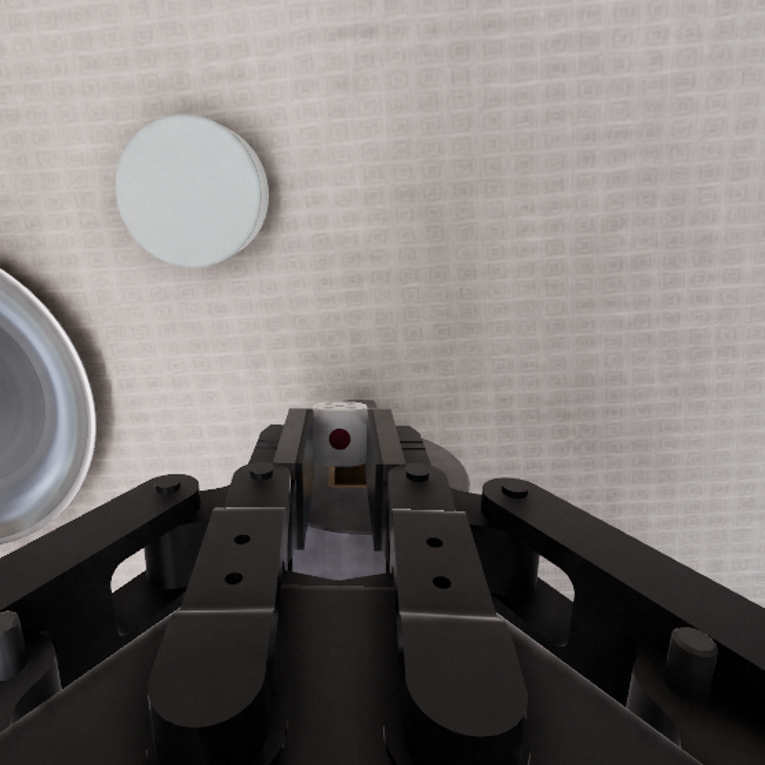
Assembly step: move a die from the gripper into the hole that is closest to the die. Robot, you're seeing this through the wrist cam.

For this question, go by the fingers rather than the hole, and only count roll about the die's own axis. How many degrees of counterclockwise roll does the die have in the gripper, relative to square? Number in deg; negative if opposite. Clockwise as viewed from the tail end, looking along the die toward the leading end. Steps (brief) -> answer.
Across its leading end, its midline runs from x=312, y=459 to x=367, y=460
Square in the fingers, that would run from x=312, y=459 to x=367, y=460
So it's rolled about 0°
Final answer: 0
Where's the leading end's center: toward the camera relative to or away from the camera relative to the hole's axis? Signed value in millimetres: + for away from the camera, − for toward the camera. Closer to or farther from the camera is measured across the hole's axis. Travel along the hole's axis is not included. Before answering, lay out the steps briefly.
Leading end at x=340, y=459, hole at x=362, y=470
Gap along the axis ≈ 8.1 mm
Pushed straight in, it lands at x=340, y=484
Its miss has a component of 13.5 px toward the camera
Scale that way ≈ 1.62 px/mm
Offset = 13.5 / 1.62 = 8.3 mm
Final answer: -8.3
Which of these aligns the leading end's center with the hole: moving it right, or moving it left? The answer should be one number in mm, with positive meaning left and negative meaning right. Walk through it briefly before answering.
Leading end at x=340, y=459, hole at x=362, y=470
Gap along the axis ≈ 8.1 mm
Pushed straight in, it lands at x=340, y=484
Its miss has a component of 22.1 px left
Scale that way ≈ 3.22 px/mm
Offset = 22.1 / 3.22 = 6.9 mm
Final answer: -6.9
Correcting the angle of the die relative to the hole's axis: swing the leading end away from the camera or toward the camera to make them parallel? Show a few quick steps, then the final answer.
Leading end at x=340, y=459
10 mm back along its center line: x=339, y=427
If it were straight, that would be at x=339, y=429
The difference has a component of 2.9 px away from the camera
At about 1.41 px/mm, that's 2.9 / 1.41 = 2.1 mm
Its tail end leans asin(2.1 / 10) = 12° that way, so its leading end points toward the camera
Final answer: Away
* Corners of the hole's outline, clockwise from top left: x=333, y=457, x=389, y=457, x=394, y=485, x=332, y=485
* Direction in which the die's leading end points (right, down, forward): [0.01, 1.00, 0.08]
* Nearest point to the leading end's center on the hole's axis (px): x=362, y=447
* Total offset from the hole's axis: 10.8 mm
